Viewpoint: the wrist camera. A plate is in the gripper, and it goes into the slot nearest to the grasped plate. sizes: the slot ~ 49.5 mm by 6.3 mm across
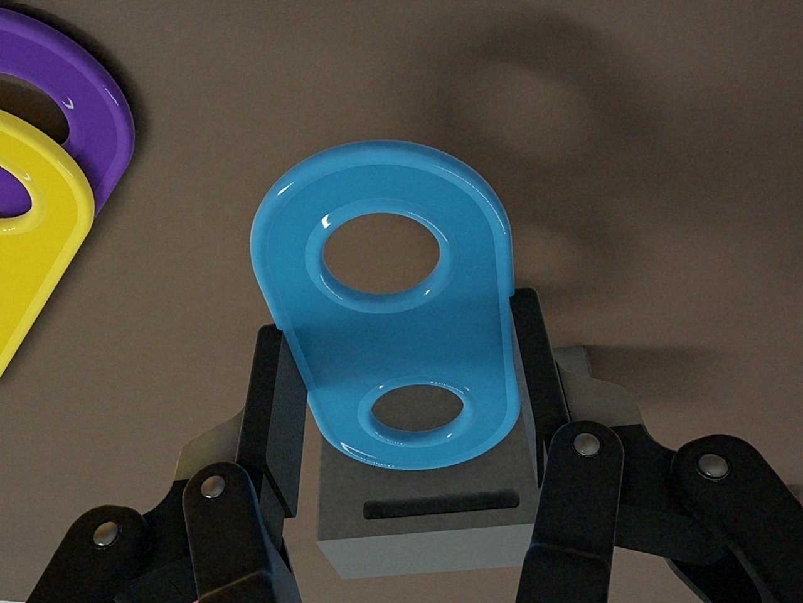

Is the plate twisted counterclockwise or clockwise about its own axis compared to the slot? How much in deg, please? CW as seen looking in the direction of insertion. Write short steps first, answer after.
Across its leading end, its midline runs from (401, 467) to (460, 460)
Matched to the slot, that would run from (401, 467) to (460, 461)
So it's rolled about 1° counterclockwise
Answer: 1 deg counterclockwise
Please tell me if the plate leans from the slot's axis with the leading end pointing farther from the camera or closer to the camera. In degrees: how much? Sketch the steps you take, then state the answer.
If it were straight, the plate would be seen about 25° from end-on
It's seen about 32° from end-on
Its tail end leans 32 - 25 = 7° farther from the camera, so its leading end points closer to the camera
Answer: 7 deg closer
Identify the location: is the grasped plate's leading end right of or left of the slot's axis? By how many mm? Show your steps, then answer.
Leading end at (430, 464), slot at (440, 503)
Gap along the axis ≈ 30.0 mm
Pushed straight in, it lands at (441, 504)
Its miss has a component of 1.1 px right
Scale that way ≈ 3.19 px/mm
Offset = 1.1 / 3.19 = 0.3 mm
Answer: 0.3 mm right
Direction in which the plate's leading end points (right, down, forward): [0.16, 0.70, 0.70]
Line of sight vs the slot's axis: 22 deg
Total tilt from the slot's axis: 7 deg
